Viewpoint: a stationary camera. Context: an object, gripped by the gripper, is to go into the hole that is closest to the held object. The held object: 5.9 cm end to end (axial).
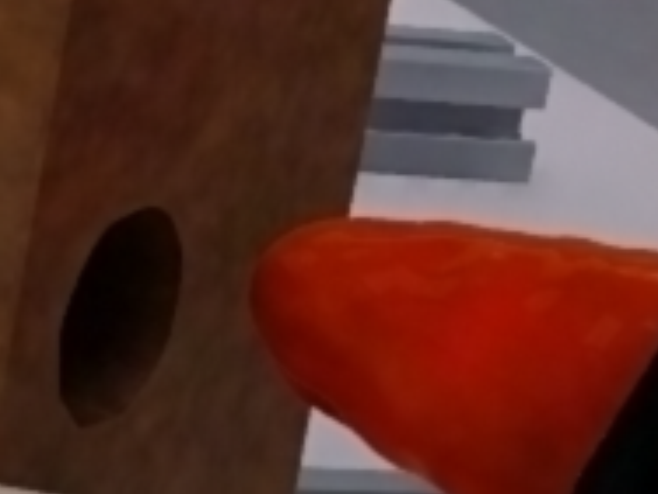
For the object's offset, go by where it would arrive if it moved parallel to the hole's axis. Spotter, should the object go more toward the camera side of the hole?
Yes

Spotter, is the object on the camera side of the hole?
No

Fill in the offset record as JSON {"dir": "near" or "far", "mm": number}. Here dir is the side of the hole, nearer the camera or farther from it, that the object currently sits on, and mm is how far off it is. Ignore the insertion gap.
{"dir": "far", "mm": 5.0}

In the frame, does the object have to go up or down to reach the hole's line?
It has to go down in the frame.
